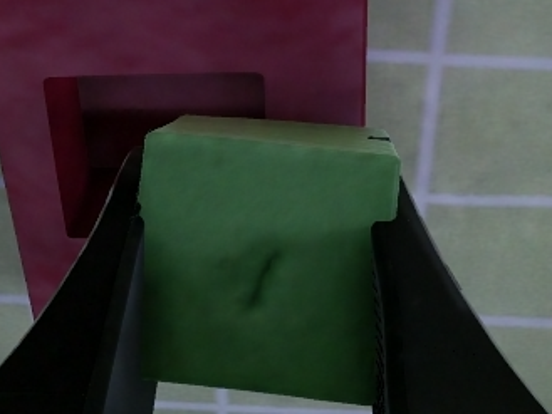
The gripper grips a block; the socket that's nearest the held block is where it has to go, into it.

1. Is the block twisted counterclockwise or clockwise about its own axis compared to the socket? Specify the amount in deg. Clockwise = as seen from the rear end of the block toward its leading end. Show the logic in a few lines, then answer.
Across its leading end, its midline runs from (168, 211) to (378, 234)
Matched to the socket, that would run from (167, 222) to (378, 223)
So it's rolled about 6° clockwise
Final answer: Clockwise, 6°
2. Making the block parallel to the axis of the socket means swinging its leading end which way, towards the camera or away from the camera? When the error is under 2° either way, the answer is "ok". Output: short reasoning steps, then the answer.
If it were straight, the block would be seen about 43° from end-on
It's seen about 9° from end-on
Its rear end leans 43 - 9 = 34° towards the camera, so its leading end points away from the camera
Final answer: Towards
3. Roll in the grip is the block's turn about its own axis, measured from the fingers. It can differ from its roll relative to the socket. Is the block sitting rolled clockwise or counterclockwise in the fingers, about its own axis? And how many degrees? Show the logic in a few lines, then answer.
Across its leading end, its midline runs from (168, 211) to (378, 234)
Square in the fingers, that would run from (167, 223) to (378, 221)
So it's rolled about 7° clockwise
Final answer: Clockwise, 7°
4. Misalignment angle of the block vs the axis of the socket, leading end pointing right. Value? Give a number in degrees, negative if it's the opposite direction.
5
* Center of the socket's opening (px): (159, 160)
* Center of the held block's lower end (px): (273, 222)
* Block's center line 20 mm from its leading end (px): (267, 243)
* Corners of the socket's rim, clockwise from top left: (37, 72), (263, 72), (270, 240), (67, 238)
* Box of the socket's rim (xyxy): [37, 72, 270, 240]
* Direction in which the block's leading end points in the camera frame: [0.04, 0.05, 1.00]
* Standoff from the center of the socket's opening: 13.4 mm
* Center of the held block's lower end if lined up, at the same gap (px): (148, 211)
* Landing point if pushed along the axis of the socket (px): (276, 171)
